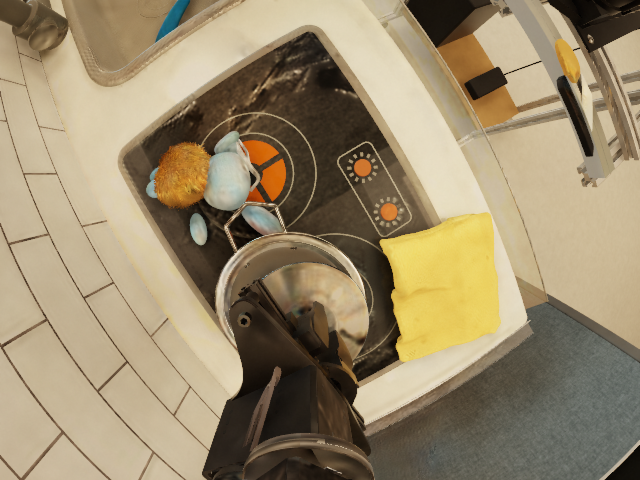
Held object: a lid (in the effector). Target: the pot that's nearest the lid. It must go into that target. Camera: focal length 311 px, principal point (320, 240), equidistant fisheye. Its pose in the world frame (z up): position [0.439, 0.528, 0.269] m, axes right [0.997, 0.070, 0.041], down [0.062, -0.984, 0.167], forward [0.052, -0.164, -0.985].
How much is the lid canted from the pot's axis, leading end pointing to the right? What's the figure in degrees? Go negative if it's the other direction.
-11

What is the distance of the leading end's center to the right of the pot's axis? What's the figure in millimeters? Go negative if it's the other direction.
11.4

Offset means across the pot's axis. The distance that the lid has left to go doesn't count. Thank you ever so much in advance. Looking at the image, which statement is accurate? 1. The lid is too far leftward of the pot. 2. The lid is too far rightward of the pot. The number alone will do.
2

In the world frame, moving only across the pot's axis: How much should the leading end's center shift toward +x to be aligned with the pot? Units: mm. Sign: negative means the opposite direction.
-11.4

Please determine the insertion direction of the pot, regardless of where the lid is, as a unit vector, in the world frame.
[0.00, 0.00, -1.00]

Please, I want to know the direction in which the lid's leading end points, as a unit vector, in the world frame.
[-0.18, -0.11, -0.98]

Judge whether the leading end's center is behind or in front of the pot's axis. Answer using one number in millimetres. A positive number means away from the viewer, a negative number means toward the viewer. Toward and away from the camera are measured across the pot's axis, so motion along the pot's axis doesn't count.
5.1

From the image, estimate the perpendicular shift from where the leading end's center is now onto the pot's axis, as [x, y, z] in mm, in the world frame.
[-11.4, 5.2, 0.0]

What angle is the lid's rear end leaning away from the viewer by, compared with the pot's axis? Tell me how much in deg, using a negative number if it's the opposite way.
-7

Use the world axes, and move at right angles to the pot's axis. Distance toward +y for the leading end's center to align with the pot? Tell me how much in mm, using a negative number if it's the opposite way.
5.2

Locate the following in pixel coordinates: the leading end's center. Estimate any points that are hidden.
(306, 327)

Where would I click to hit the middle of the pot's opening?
(289, 309)

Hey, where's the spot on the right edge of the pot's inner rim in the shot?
(356, 313)

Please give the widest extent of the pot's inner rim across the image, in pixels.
132

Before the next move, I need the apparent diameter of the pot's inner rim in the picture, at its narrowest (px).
121

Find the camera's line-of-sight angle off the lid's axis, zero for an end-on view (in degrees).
22

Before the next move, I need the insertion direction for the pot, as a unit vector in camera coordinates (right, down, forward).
[-0.04, -0.17, 0.99]

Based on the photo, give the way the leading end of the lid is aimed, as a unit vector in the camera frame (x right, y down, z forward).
[-0.23, -0.06, 0.97]

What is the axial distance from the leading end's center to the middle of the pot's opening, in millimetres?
15.2
